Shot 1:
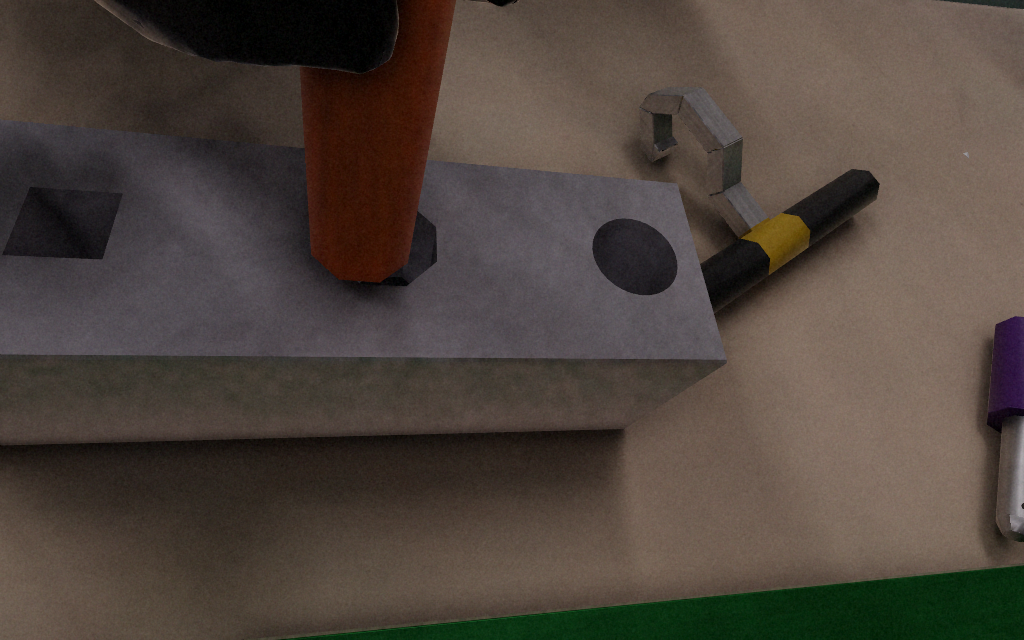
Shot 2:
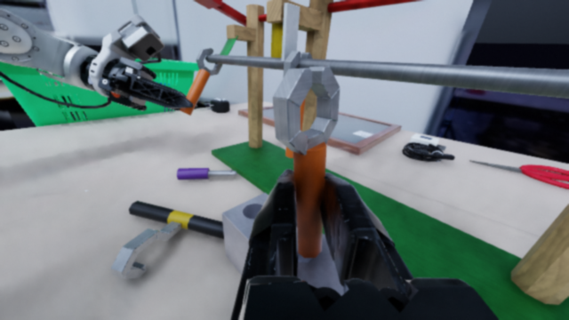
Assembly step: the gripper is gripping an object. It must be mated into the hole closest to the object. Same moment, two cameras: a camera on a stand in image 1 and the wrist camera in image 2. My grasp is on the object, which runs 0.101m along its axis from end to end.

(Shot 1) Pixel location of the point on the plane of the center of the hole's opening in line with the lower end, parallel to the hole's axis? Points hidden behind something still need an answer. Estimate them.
(362, 254)
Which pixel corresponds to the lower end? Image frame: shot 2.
(308, 247)
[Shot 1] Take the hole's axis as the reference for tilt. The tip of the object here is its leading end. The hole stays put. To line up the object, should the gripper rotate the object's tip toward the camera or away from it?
Rotate the tip 5° away from the camera.
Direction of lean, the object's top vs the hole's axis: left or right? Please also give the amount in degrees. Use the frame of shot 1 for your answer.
right, 4°
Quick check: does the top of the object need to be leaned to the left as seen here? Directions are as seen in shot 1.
Yes.
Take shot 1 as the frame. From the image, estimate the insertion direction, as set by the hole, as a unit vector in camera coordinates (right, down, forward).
[-0.22, 0.44, 0.87]
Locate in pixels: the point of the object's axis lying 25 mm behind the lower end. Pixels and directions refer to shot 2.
(308, 216)
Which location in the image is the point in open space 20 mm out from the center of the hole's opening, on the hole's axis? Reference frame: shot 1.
(386, 159)
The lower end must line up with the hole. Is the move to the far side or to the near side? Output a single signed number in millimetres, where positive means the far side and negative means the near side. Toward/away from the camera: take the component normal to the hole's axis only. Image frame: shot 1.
+2.8
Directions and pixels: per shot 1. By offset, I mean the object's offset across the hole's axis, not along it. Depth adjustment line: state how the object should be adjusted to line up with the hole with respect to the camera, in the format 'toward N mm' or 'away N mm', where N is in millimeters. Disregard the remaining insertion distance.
away 2.8 mm
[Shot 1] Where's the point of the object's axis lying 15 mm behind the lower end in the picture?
(365, 177)
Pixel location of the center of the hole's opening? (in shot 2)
(300, 249)
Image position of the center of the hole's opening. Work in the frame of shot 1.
(385, 241)
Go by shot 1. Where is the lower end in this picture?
(361, 245)
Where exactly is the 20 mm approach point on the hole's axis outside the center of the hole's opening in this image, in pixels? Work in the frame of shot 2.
(303, 225)
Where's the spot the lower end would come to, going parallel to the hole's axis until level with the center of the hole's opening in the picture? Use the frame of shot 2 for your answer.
(308, 250)
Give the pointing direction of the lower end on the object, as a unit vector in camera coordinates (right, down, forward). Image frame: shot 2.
[0.05, 0.89, 0.45]
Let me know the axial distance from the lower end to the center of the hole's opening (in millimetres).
2.8 mm
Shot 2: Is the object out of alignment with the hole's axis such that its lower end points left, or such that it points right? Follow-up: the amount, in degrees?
right, 6°
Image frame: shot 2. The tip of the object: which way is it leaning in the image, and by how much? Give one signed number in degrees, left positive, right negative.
-6°
